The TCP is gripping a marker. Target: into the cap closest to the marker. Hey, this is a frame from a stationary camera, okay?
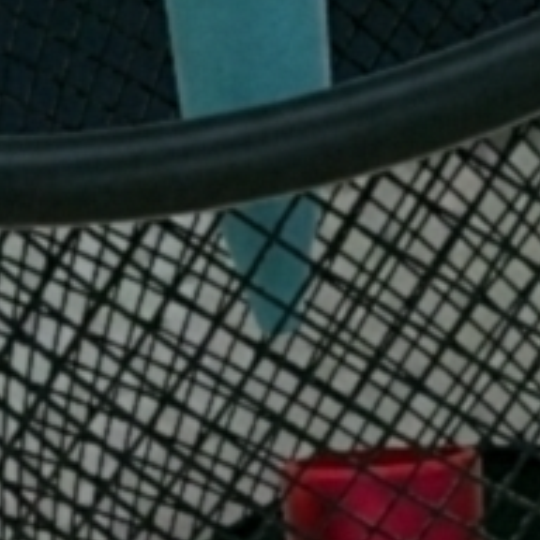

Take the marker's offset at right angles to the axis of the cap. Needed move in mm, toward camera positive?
-5.6 mm
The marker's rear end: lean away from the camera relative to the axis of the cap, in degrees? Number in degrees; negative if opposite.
-15
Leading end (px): [279, 330]
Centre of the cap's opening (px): [378, 457]
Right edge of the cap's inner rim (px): [464, 450]
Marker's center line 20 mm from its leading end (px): [253, 70]
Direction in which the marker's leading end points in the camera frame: [0.08, 0.87, 0.48]
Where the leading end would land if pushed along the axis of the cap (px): [292, 472]
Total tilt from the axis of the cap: 15°
